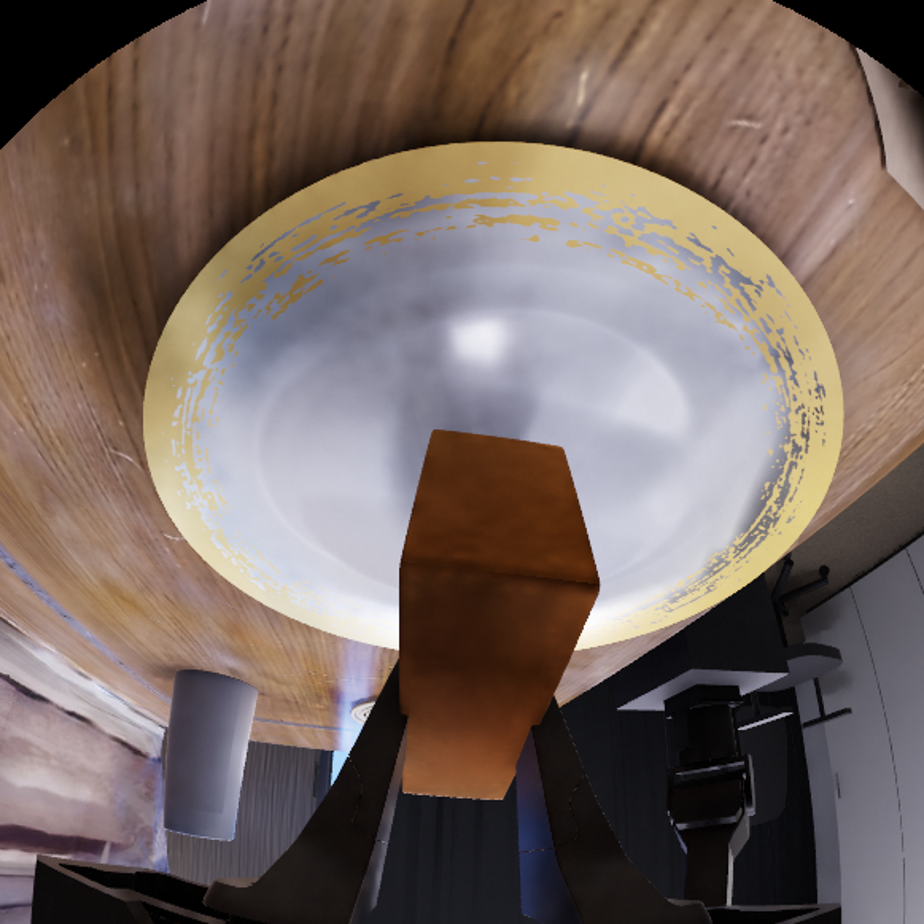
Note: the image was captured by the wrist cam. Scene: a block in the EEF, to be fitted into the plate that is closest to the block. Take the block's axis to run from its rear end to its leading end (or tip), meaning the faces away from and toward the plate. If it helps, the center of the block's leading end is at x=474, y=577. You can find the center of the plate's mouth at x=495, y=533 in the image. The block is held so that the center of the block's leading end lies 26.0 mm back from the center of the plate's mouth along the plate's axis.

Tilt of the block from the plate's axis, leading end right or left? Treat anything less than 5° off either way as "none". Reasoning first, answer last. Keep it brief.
Leading end at x=474, y=577
50 mm back along its center line: x=469, y=715
If it were straight, that would be at x=473, y=735
The difference has a component of 2.2 px left
At about 3.83 px/mm, that's 2.2 / 3.83 = 0.6 mm
Its rear end leans asin(0.6 / 50) = 1° that way, so its leading end points right
Final answer: none
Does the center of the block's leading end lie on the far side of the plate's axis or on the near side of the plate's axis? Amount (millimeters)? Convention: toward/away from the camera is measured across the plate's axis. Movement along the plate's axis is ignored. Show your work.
Leading end at x=474, y=577, plate at x=495, y=533
Gap along the axis ≈ 26.0 mm
Pushed straight in, it lands at x=474, y=513
Its miss has a component of 20.2 px to the near side
Scale that way ≈ 1.67 px/mm
Offset = 20.2 / 1.67 = 12.1 mm
Final answer: Near side, 12.1 mm
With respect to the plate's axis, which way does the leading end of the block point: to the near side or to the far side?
Far side
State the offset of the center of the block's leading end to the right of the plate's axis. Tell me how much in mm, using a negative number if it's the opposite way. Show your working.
Leading end at x=474, y=577, plate at x=495, y=533
Gap along the axis ≈ 26.0 mm
Pushed straight in, it lands at x=474, y=513
Its miss has a component of 21.0 px left
Scale that way ≈ 2.8 px/mm
Offset = 21.0 / 2.8 = 7.5 mm
Final answer: -7.5
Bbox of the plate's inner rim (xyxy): [151, 154, 835, 654]
